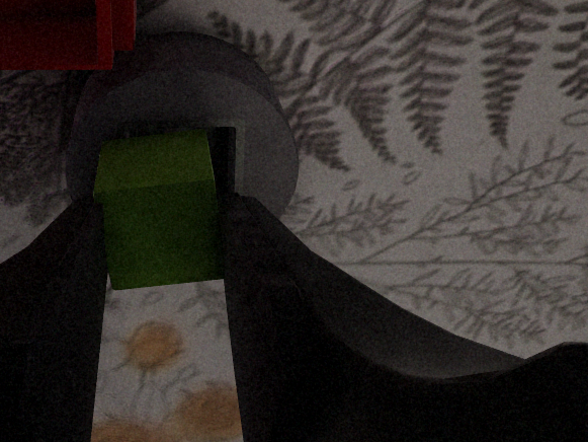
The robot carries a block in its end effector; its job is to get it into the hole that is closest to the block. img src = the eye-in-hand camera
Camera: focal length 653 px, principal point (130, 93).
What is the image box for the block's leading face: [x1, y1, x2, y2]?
[101, 126, 216, 228]
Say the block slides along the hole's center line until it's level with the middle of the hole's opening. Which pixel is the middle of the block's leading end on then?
(159, 175)
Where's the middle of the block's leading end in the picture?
(160, 179)
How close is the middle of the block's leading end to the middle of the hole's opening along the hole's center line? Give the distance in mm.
2 mm
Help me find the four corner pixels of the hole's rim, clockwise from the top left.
(125, 129), (236, 126), (233, 217), (130, 220)
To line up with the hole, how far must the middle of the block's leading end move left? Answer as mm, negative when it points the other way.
-5
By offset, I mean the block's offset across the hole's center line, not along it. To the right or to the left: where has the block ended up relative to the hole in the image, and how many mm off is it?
To the left, 5 mm
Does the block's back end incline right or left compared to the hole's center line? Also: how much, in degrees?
0°
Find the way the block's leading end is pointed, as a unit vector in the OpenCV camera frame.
[0.03, -0.37, 0.93]
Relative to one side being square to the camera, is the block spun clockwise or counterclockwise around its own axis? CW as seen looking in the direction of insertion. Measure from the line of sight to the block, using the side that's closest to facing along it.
counterclockwise
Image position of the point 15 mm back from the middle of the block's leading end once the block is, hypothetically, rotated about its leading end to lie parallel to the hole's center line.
(161, 215)
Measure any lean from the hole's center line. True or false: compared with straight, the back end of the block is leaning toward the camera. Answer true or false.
true
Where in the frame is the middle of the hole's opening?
(181, 175)
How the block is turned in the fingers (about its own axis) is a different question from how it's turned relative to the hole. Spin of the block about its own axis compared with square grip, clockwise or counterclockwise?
counterclockwise
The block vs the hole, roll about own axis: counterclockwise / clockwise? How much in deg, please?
6° counterclockwise
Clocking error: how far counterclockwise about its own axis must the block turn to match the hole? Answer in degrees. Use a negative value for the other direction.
-6
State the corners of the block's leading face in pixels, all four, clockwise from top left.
(101, 139), (205, 126), (216, 217), (117, 228)
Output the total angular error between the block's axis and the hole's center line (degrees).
4
